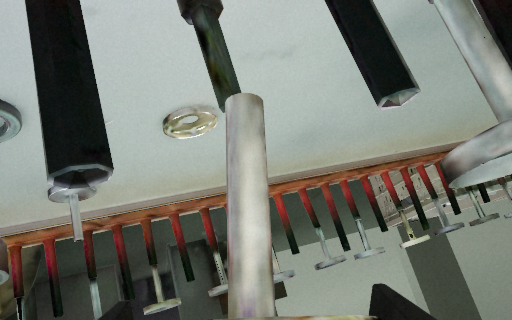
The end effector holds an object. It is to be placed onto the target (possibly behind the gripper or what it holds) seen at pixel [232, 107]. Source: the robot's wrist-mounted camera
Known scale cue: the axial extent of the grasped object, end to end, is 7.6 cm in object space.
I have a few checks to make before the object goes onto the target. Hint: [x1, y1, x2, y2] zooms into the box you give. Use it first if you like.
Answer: [190, 40, 330, 180]
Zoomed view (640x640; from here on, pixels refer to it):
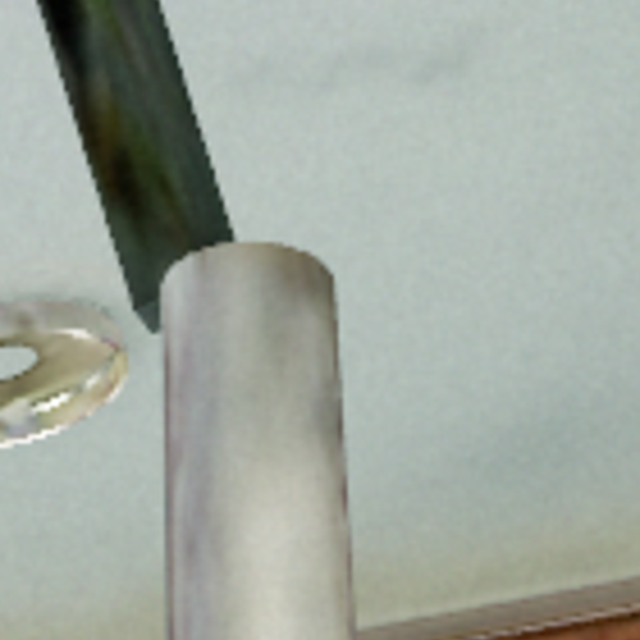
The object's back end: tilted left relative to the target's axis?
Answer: yes
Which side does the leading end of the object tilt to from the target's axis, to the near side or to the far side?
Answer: far side
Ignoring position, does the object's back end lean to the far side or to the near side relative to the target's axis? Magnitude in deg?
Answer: near side, 6 degrees
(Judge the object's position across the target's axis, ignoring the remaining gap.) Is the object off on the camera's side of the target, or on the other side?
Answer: the camera's side
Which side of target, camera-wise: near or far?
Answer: Near.
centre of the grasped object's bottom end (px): x=248, y=290
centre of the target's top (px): x=195, y=310
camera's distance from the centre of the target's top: 13.9 cm
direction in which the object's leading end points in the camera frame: [-0.04, -0.91, 0.41]
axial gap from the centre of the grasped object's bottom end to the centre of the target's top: 2.4 mm
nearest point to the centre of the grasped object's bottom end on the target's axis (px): x=203, y=338
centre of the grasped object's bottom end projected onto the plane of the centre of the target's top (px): x=239, y=260
